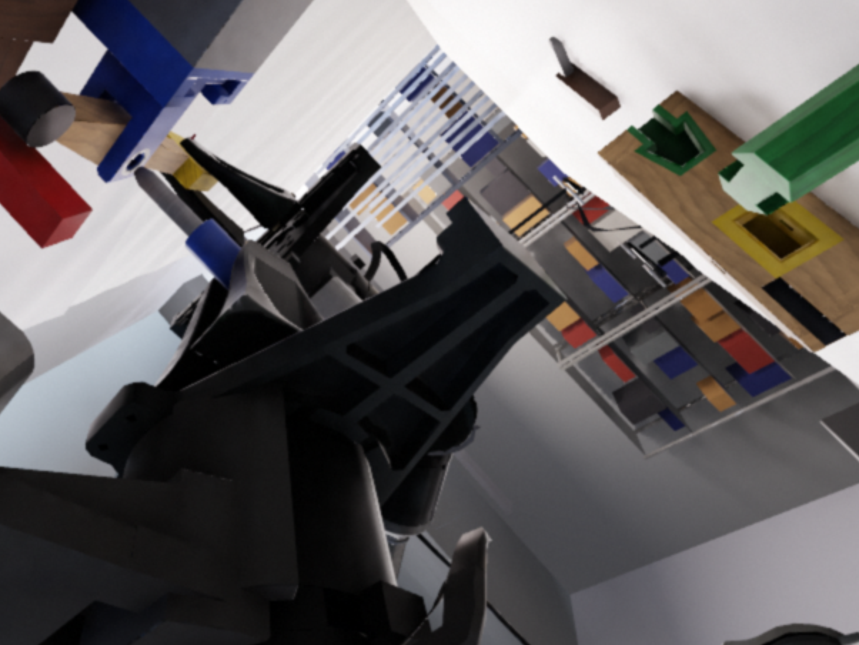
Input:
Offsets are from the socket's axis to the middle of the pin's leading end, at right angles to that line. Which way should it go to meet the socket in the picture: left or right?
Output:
Right

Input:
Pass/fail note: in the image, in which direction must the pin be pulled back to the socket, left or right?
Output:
Right

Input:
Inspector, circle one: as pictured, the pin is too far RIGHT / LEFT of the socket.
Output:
Left

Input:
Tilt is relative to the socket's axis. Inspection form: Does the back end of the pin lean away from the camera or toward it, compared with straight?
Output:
The back end leans 3.3° toward the camera.

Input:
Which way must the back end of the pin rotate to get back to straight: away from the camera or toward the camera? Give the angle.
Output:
Away from the camera, 3.3°

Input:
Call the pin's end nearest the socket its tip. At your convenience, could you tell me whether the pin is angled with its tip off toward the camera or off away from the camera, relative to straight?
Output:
Away

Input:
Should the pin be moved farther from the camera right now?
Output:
Yes

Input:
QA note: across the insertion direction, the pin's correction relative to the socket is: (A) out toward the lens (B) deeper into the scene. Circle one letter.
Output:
B
